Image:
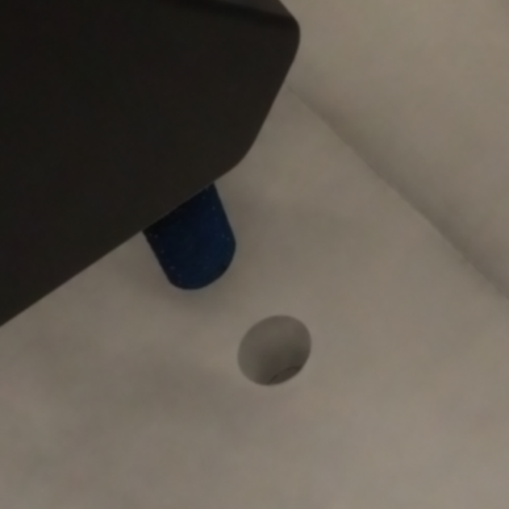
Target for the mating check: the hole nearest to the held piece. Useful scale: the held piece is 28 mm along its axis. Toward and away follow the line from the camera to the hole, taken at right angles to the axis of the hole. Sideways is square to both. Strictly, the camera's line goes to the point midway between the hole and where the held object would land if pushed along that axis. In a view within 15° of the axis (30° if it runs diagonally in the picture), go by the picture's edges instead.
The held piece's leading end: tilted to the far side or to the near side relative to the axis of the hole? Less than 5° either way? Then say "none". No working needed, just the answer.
none
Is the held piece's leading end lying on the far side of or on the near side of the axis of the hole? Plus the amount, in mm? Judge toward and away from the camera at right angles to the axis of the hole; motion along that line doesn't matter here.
Far side, 5 mm
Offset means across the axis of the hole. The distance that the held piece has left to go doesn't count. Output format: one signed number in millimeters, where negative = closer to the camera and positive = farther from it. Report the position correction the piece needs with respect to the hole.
-5
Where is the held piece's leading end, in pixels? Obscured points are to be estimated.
[199, 255]
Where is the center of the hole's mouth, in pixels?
[273, 349]
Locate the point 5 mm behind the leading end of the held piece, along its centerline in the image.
[185, 225]
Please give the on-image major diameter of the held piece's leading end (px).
80 px
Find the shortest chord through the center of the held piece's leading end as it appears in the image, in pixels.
61 px
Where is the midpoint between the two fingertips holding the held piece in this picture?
[208, 34]
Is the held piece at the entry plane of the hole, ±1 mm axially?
No
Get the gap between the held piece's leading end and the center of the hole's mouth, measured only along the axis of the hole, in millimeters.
16 mm
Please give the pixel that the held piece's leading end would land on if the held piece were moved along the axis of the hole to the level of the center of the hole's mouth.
[237, 330]
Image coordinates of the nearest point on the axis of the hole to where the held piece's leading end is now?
[240, 276]
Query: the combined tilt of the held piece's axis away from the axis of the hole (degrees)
2.3°
